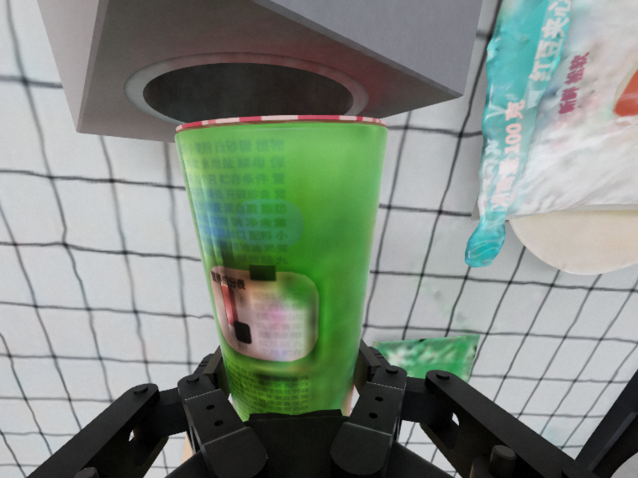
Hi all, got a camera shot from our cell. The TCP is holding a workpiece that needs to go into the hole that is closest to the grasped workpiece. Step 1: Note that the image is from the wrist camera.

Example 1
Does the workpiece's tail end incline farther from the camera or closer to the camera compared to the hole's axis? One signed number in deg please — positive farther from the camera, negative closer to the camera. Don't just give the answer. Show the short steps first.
Leading end at (282, 128)
50 mm back along its center line: (288, 272)
If it were straight, that would be at (286, 276)
The difference has a component of 3.9 px farther from the camera
At about 0.62 px/mm, that's 3.9 / 0.62 = 6.3 mm
Its tail end leans asin(6.3 / 50) = 7° that way, so its leading end points closer to the camera
=> 7

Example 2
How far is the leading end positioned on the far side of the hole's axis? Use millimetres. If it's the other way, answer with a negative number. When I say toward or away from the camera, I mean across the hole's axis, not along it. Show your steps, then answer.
Leading end at (282, 128), hole at (253, 108)
Gap along the axis ≈ 7.6 mm
Pushed straight in, it lands at (281, 99)
Its miss has a component of 9.8 px closer to the camera
Scale that way ≈ 0.98 px/mm
Offset = 9.8 / 0.98 = 10.0 mm
=> -10.0
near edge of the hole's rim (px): (244, 62)
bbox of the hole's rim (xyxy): [143, 62, 353, 131]
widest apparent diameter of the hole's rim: 210 px
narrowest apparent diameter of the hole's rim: 69 px
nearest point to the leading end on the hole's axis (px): (255, 135)
